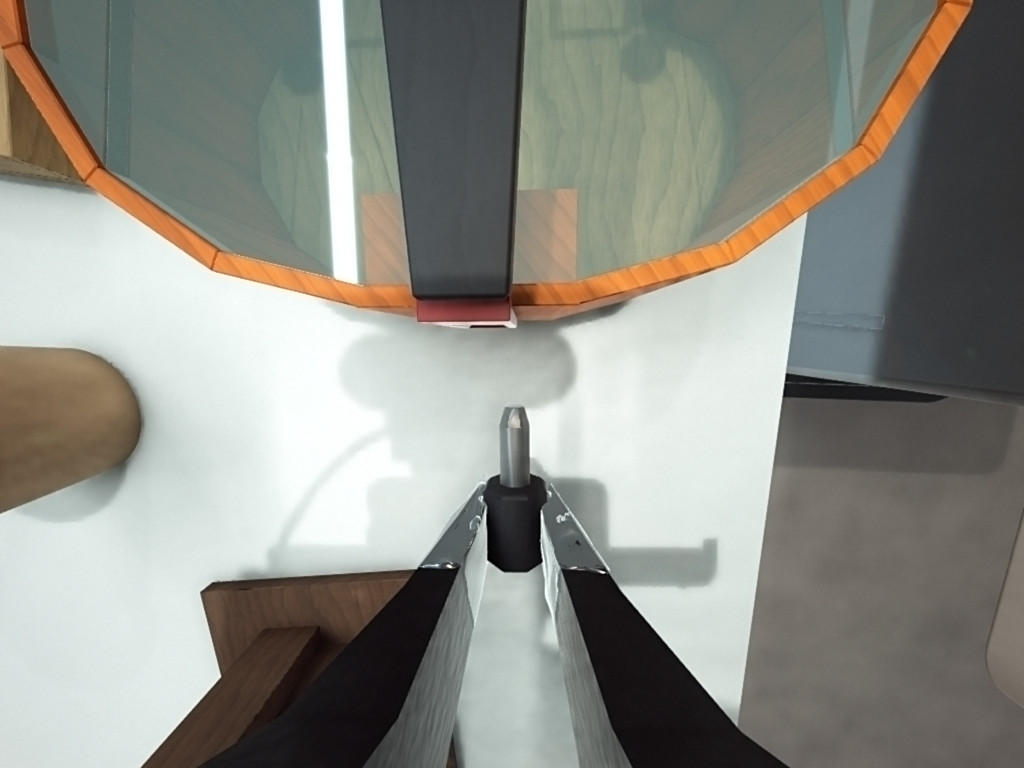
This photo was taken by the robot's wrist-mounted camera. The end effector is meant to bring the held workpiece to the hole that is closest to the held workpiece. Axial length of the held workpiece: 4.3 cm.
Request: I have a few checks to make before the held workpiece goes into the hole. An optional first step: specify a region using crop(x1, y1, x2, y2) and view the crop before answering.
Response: crop(380, 270, 630, 520)
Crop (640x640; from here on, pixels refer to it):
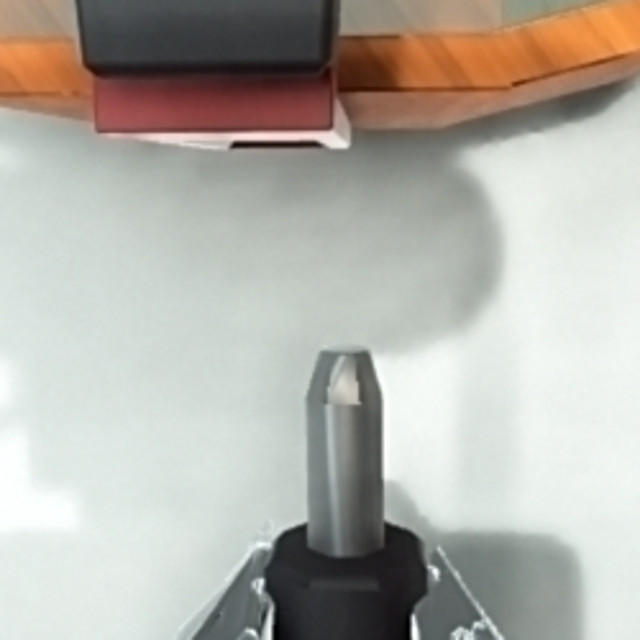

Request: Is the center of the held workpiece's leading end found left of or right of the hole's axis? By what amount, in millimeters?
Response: right, 7.7 mm

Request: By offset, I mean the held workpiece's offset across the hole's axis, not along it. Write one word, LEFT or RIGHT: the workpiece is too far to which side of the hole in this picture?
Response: RIGHT

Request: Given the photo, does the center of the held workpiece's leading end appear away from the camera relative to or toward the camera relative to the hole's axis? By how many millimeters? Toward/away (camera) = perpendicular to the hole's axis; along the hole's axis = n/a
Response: Hard to tell from this view: somewhere between 12.0 mm toward and 8.0 mm away. I'd look again from closer, or from another side.

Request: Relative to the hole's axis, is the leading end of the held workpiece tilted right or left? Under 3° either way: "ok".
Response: ok

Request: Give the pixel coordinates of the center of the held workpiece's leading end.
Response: [344, 347]

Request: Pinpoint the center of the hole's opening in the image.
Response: [263, 143]

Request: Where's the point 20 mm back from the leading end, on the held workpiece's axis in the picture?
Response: [346, 531]

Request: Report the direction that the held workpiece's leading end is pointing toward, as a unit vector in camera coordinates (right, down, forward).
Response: [-0.01, -0.99, -0.12]

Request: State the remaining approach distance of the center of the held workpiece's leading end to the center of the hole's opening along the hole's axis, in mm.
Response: 21.1 mm

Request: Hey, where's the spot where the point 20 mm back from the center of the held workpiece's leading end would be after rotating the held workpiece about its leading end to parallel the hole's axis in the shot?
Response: [347, 529]

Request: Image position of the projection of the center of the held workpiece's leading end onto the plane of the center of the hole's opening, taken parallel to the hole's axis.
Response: [340, 142]

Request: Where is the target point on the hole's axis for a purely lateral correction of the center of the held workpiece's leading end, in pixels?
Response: [269, 353]
